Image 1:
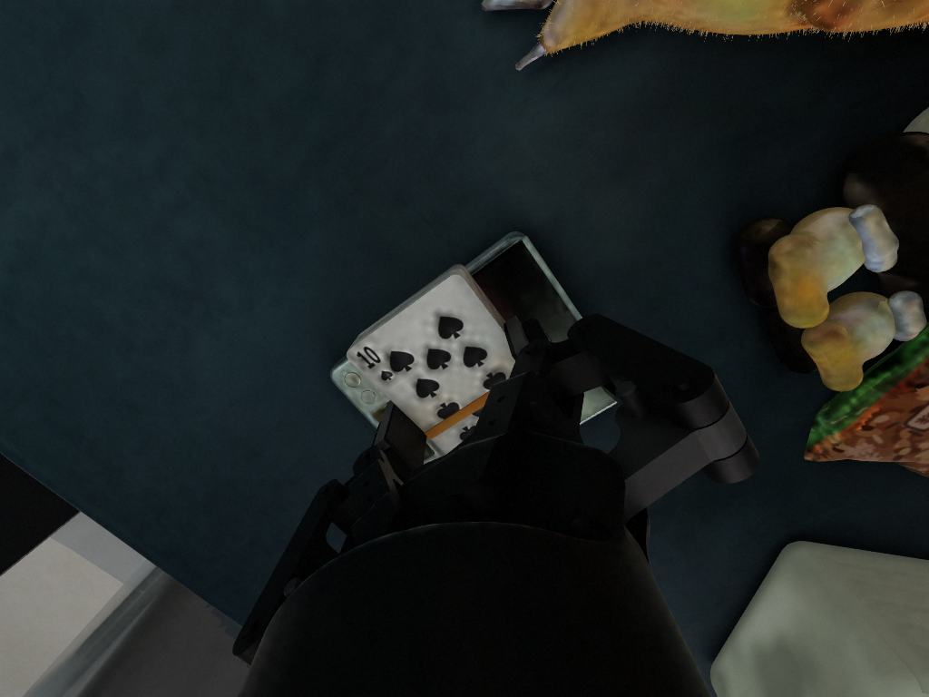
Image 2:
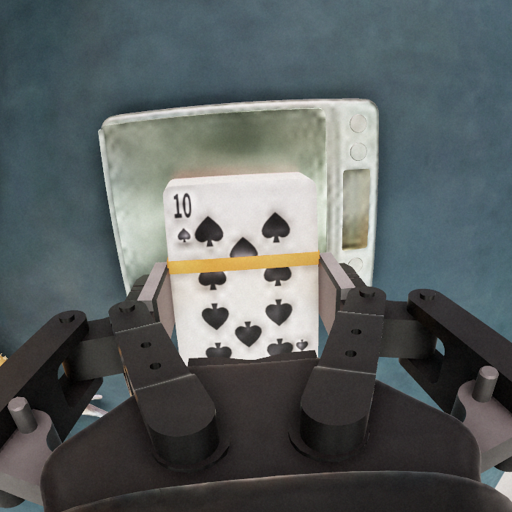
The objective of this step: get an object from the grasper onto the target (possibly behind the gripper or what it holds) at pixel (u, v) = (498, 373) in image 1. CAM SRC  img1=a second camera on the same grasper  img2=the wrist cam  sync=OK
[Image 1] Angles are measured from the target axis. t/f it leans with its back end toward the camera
false
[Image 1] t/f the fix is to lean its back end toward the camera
true
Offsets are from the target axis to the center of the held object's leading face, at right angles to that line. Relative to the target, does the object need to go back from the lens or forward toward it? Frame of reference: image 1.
Back from the lens, 10.8 mm.
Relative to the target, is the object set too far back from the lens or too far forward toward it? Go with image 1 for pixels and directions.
Too far forward toward the lens, 10.8 mm.
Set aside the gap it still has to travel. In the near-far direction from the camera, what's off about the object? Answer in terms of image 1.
It's too near the camera.
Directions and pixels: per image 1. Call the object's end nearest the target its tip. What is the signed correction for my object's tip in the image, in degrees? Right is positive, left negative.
7°
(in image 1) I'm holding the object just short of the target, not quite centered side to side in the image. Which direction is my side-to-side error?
Leftward.
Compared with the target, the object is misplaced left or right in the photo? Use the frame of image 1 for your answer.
Left
